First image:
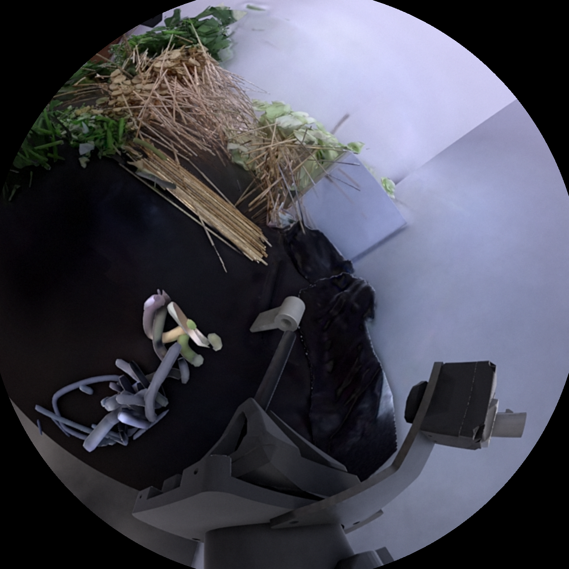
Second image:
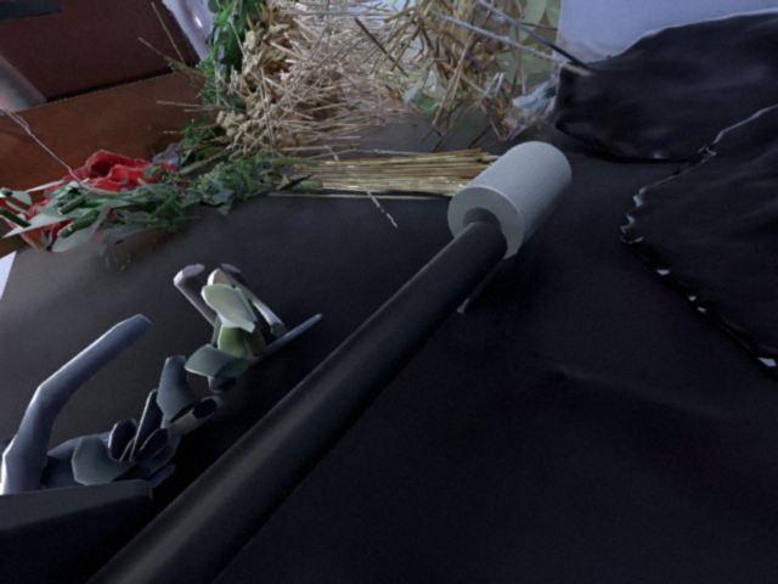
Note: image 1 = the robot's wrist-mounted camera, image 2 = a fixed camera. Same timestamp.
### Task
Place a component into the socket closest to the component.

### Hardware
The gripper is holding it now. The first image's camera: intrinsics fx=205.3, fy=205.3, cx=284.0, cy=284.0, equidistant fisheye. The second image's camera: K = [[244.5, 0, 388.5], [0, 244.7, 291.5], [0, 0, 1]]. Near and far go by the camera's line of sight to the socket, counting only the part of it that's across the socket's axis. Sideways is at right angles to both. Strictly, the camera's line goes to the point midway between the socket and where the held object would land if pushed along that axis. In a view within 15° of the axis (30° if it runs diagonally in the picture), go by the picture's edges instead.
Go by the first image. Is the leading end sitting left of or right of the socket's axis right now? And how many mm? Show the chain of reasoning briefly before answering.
Leading end at (290, 334), socket at (285, 323)
Gap along the axis ≈ 11.5 mm
Pushed straight in, it lands at (293, 326)
Its miss has a component of 8.5 px right
Scale that way ≈ 0.96 px/mm
Offset = 8.5 / 0.96 = 8.9 mm
=> 8.9 mm right
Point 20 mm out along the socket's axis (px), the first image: (279, 337)
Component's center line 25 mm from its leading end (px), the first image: (282, 353)
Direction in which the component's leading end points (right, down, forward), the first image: [0.31, -0.54, 0.78]
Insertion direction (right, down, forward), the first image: [0.32, -0.54, 0.78]
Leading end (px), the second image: (484, 242)
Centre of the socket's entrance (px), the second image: (481, 226)
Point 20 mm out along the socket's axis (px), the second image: (442, 264)
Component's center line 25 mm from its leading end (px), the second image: (423, 304)
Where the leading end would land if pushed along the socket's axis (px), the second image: (507, 219)
